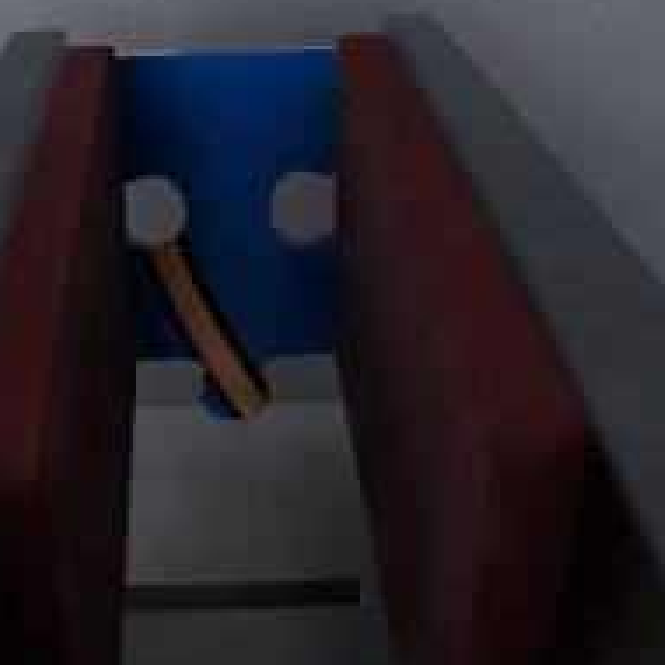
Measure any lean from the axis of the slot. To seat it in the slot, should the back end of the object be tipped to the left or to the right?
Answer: right
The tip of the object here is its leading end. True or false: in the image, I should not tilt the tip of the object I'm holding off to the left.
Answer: False
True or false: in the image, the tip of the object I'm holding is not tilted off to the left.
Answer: True
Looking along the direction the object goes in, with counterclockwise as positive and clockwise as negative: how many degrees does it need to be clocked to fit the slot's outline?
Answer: 3°
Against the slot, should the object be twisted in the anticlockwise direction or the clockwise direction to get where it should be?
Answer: anticlockwise
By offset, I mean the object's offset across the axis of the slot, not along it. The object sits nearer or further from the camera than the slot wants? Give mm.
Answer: Further, 10.7 mm.
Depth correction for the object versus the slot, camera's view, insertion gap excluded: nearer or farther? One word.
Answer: nearer
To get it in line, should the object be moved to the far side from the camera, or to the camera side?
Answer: To the camera side, 10.7 mm.
